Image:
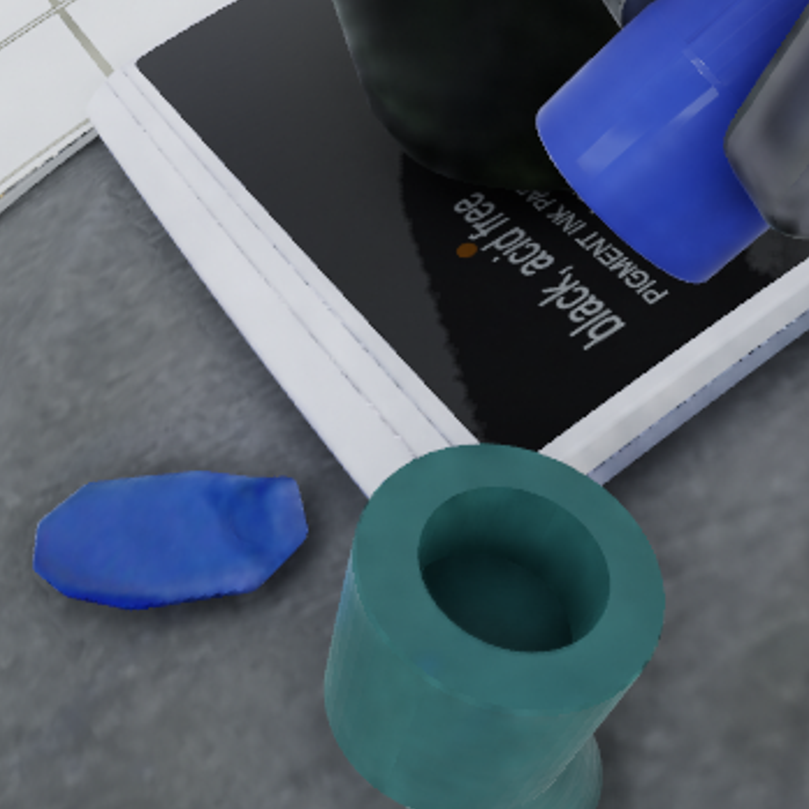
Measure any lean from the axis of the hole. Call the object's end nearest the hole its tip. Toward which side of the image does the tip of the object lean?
Left
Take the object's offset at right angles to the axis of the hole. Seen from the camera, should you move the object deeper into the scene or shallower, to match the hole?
Shallower
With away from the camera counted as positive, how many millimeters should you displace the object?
-6.8 mm
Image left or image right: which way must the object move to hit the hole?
Image right
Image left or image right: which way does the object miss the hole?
Image left
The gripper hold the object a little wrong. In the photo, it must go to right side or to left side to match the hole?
Right side
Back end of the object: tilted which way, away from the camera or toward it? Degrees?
Away from the camera, 12.0°
